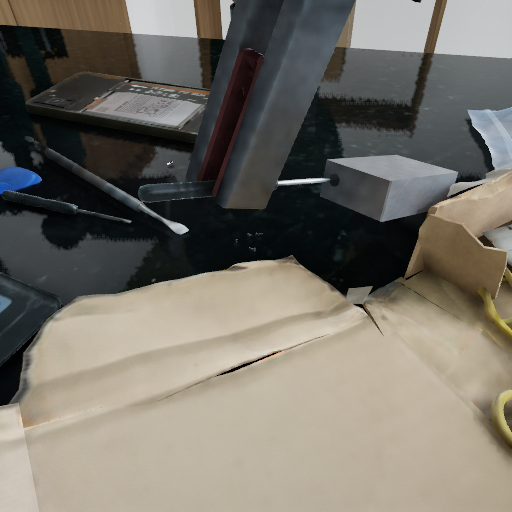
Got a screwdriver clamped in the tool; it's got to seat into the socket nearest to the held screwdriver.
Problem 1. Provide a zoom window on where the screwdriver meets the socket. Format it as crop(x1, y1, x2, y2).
crop(260, 130, 370, 240)
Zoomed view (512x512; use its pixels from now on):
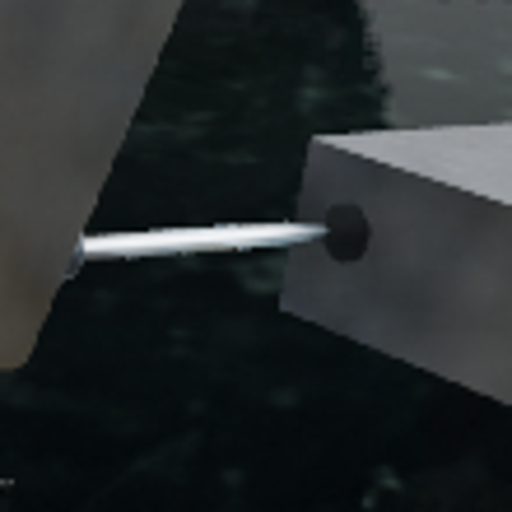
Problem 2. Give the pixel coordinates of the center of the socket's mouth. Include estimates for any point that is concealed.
[345, 232]
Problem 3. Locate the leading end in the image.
[324, 230]
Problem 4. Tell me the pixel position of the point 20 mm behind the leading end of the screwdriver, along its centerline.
[174, 242]
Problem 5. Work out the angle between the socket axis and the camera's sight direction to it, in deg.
41
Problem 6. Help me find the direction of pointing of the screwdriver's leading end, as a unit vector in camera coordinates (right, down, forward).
[0.71, -0.17, 0.68]
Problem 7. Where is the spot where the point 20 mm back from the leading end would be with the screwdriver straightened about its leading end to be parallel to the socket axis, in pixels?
[155, 249]
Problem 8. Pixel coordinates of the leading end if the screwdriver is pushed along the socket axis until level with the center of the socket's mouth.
[347, 227]
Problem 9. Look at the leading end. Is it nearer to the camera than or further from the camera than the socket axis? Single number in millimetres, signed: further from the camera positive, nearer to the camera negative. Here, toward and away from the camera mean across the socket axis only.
-0.3
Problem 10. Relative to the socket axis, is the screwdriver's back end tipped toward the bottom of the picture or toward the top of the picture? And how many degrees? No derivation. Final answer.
1 degree up
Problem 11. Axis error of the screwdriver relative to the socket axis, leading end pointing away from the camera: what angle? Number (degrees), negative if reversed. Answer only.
+6
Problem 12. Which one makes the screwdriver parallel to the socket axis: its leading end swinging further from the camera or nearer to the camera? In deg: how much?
6 degrees nearer
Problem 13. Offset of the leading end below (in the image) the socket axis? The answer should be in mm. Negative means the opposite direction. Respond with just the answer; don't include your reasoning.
-0.4
